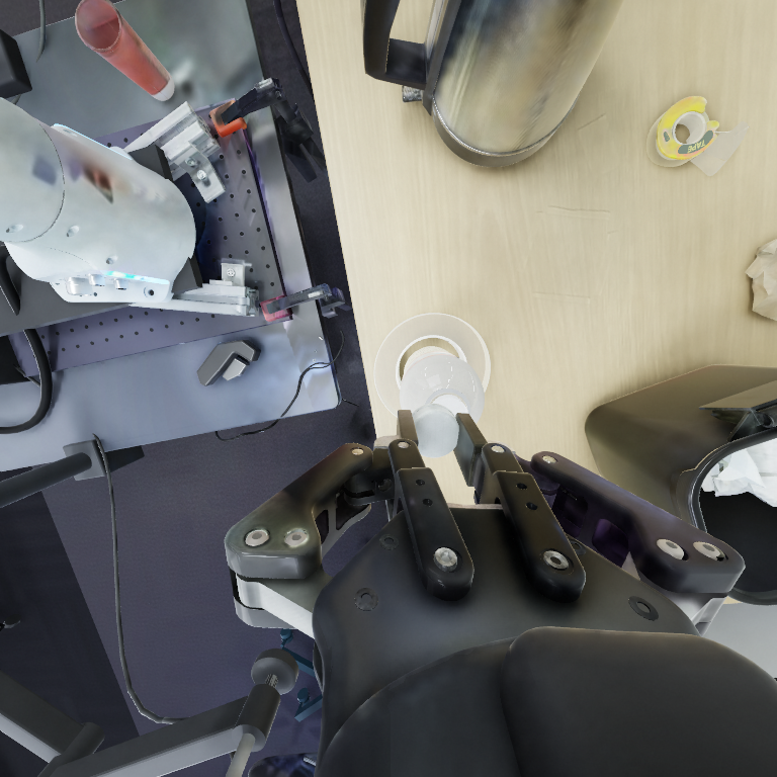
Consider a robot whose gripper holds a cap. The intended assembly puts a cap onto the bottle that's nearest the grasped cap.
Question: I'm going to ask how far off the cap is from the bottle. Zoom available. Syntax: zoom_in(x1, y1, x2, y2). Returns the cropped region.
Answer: zoom_in(370, 350, 510, 490)
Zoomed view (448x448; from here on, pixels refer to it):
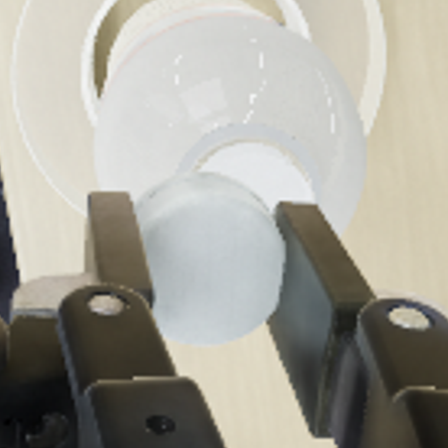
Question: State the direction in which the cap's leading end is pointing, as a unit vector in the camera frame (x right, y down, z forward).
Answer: [-0.01, -0.27, 0.96]
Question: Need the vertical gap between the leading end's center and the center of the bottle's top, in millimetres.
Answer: 12.9 mm
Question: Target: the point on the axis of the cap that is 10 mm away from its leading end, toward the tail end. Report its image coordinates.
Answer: (206, 270)
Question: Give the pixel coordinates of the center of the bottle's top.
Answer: (253, 211)
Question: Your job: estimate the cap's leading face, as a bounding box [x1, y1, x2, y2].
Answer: [117, 171, 278, 320]
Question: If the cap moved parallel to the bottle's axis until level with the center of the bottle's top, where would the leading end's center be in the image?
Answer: (193, 225)
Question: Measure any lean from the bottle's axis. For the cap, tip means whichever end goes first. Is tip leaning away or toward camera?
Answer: toward
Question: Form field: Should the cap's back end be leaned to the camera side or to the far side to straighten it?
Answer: The back end should be leaned 6° to the camera side.
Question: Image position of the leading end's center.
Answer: (197, 247)
